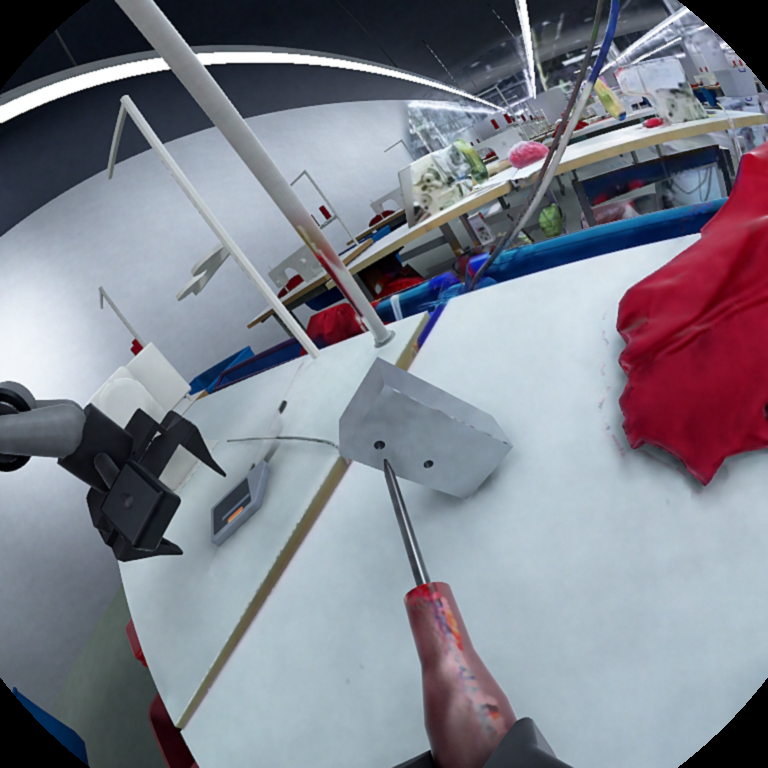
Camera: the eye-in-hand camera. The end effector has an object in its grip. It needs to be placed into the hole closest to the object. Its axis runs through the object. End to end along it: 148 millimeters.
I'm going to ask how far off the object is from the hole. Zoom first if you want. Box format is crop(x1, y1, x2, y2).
crop(330, 410, 440, 520)
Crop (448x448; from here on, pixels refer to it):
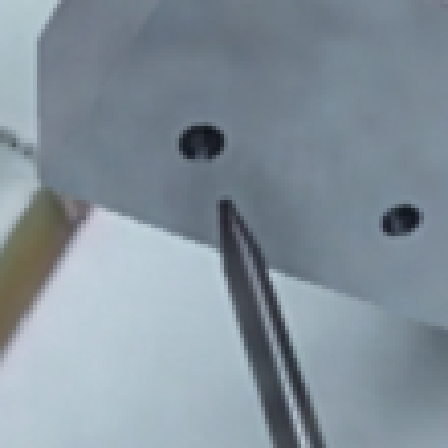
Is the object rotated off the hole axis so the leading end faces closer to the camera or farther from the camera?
Farther
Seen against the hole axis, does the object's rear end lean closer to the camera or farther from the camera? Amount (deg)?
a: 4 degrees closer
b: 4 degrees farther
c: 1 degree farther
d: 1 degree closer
a
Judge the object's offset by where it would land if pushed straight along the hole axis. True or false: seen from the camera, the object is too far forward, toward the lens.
False
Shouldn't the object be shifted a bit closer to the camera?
Yes
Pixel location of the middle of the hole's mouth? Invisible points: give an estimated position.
(202,143)
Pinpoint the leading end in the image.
(225,204)
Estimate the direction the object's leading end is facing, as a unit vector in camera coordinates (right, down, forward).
[-0.17, -0.38, 0.91]
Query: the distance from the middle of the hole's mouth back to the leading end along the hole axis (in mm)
2.2 mm
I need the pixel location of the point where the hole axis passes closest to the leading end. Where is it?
(204,154)
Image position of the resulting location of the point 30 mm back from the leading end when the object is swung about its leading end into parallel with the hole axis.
(260,389)
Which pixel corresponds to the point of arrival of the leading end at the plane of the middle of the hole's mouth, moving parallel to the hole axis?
(223,193)
